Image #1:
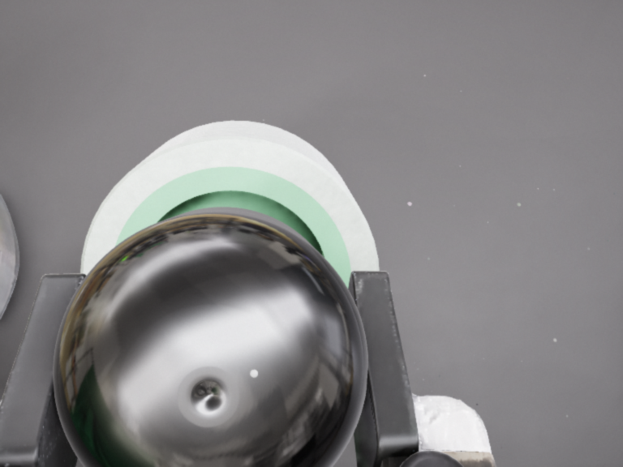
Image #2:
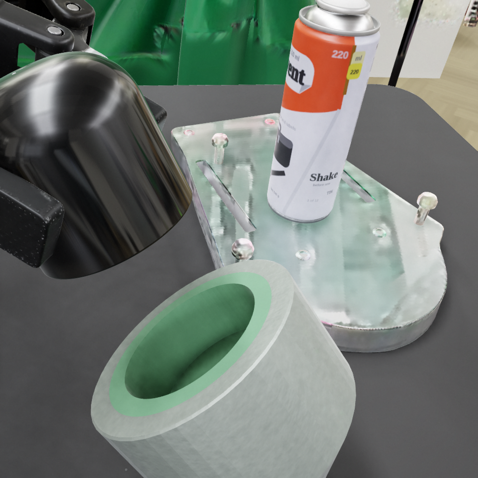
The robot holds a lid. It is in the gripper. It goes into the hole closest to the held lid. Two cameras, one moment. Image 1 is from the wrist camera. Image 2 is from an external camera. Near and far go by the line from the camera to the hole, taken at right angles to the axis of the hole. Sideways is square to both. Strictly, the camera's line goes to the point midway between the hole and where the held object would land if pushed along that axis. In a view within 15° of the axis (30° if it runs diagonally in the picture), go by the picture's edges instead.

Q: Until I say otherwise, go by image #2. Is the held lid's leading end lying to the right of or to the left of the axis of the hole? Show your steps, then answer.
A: Leading end at (117, 225), hole at (188, 335)
Gap along the axis ≈ 50.1 mm
Pushed straight in, it lands at (202, 334)
Its miss has a component of 11.7 px right
Scale that way ≈ 2.78 px/mm
Offset = 11.7 / 2.78 = 4.2 mm
Final answer: Right

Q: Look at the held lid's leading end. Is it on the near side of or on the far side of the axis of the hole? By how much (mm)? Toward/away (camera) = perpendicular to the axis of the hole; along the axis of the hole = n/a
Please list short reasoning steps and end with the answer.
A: Image #2: leading end at (117, 225), hole at (188, 335)
Image #1: leading end at (223, 327), hole at (232, 285)
Let g be the gap along the axis, d the offset away from image #2's camera, and s the offset to the right in image #2
s ≈ 4.2 mm
In image #2 it looks 42.1 mm out along the axis: 0.9 g + 0.44 d - 0.01 s = 42.1
In image #1 it looks 9.4 mm out along the axis: 0.33 g + 0.82 d - 0.47 s = 9.4
Solving: g = 49.9 mm, d = -6.2 mm
Final answer: Near side, 6.2 mm

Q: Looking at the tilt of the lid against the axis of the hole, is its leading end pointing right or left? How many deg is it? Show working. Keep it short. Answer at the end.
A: Leading end at (117, 225)
50 mm back along its center line: (29, 78)
If it were straight, that would be at (11, 89)
The difference has a component of 20.2 px right
At about 3.61 px/mm, that's 20.2 / 3.61 = 5.6 mm
Its back end leans asin(5.6 / 50) = 6° that way, so its leading end points left
Final answer: Left, 6 degrees

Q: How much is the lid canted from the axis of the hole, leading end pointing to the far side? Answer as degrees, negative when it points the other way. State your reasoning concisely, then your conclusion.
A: If it were straight, the lid would be seen about 79° from end-on
It's seen about 69° from end-on
Its back end leans 79 - 69 = 10° to the near side, so its leading end points to the far side
Final answer: 10
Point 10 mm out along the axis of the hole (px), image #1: (230, 297)
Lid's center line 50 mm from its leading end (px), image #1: (209, 390)
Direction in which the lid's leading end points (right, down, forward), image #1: [-0.09, -0.05, 0.99]
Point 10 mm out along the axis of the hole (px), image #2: (173, 316)
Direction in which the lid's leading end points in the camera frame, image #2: [0.36, 0.79, 0.49]
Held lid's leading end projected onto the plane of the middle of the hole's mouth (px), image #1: (234, 261)

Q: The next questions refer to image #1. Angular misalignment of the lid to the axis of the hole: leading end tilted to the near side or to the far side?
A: Far side

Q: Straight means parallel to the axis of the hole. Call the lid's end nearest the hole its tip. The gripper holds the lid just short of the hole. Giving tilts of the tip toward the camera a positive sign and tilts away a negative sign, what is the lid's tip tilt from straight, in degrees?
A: -12°
